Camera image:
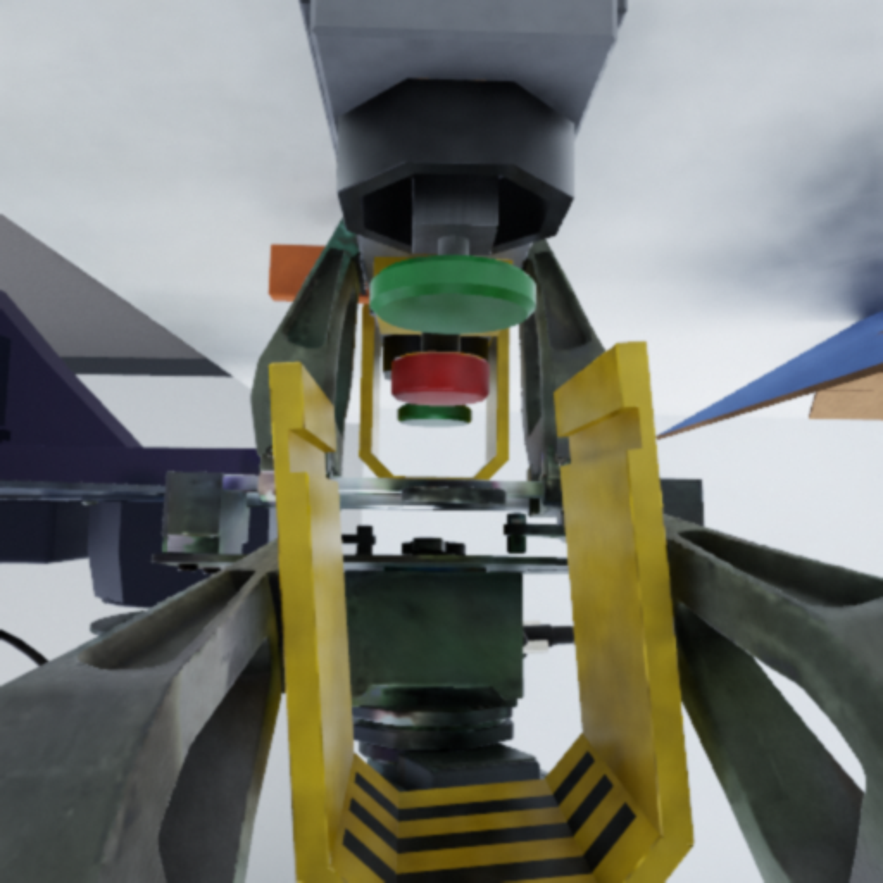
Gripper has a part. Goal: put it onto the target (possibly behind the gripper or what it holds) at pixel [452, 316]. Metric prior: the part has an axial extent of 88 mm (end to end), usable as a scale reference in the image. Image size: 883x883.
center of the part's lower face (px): [450, 379]
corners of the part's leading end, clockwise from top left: [268, 363], [647, 340], [575, 390], [311, 406]
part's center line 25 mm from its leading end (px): [460, 512]
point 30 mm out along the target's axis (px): [450, 470]
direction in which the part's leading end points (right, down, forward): [-0.07, -0.99, 0.08]
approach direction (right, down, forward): [0.01, -1.00, 0.10]
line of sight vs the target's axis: 74.8°
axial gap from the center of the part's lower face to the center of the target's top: 13.0 mm
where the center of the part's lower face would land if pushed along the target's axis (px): [451, 311]
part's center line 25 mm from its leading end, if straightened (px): [449, 512]
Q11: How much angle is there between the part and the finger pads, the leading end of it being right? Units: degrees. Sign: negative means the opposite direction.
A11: 0.5
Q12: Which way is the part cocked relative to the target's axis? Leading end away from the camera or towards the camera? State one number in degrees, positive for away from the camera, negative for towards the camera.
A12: -0.8
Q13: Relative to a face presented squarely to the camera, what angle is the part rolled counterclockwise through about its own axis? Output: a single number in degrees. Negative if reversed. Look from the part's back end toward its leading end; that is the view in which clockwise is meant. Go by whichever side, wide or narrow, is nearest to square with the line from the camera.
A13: -4.0
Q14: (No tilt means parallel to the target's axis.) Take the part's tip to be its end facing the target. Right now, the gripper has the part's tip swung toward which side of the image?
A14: Left
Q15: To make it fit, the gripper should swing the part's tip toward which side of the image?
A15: Right
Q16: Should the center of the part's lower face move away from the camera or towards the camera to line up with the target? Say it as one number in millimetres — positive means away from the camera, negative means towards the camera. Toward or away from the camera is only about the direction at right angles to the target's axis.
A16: 3.2
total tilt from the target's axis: 4.9°
